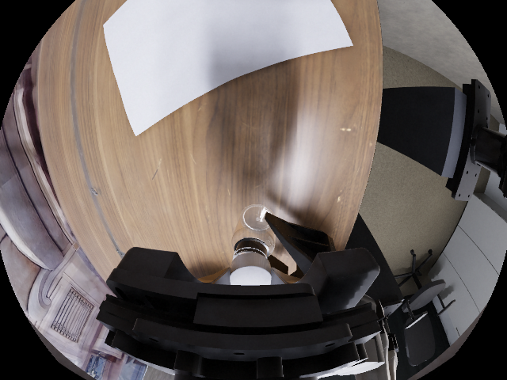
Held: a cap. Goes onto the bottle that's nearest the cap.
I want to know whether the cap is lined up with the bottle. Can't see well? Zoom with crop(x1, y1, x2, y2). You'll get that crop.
crop(190, 210, 290, 310)
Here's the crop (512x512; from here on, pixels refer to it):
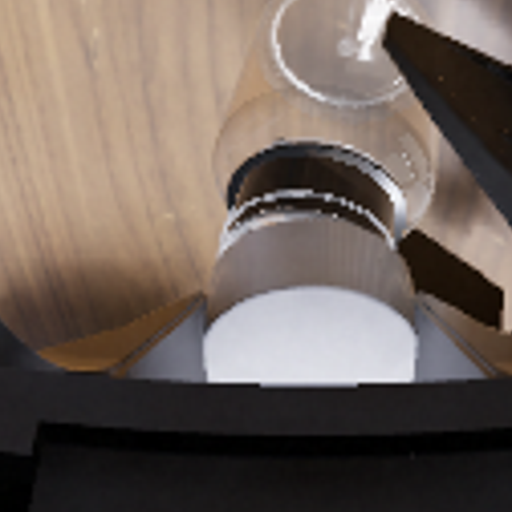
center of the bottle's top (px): (303, 275)
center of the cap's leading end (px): (314, 294)
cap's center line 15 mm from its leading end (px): (315, 352)
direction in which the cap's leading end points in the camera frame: [-0.02, -0.32, 0.95]
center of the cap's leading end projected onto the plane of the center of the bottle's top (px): (317, 276)

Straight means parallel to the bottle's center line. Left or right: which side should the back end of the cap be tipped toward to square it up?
Left

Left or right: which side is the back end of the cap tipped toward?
Right

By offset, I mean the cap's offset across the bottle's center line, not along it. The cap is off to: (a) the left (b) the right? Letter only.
b

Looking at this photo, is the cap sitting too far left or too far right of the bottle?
It's sitting too far right.

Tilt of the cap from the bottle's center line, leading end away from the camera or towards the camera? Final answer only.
away

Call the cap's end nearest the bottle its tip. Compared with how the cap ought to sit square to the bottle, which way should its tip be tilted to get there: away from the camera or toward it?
Toward it
